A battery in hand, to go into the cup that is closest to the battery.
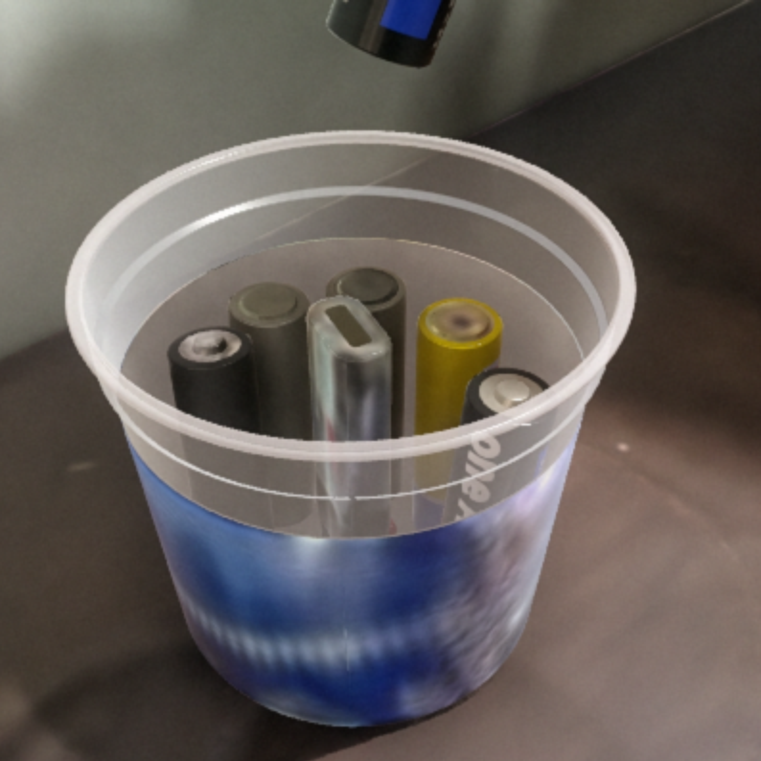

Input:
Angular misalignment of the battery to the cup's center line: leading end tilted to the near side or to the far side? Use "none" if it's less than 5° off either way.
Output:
near side
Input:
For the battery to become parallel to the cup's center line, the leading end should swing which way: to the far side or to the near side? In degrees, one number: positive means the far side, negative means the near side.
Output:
10
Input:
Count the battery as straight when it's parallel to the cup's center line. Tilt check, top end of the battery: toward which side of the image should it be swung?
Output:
Left
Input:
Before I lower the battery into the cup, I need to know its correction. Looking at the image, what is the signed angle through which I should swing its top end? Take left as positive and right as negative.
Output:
21°
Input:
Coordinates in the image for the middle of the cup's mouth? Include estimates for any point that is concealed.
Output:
(347, 259)
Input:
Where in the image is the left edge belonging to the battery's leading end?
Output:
(324, 28)
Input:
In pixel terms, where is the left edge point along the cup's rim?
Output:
(85, 263)
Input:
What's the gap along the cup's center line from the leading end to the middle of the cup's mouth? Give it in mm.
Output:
31 mm
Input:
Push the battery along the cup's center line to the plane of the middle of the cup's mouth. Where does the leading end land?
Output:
(377, 256)
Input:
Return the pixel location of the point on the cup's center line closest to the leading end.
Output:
(343, 50)
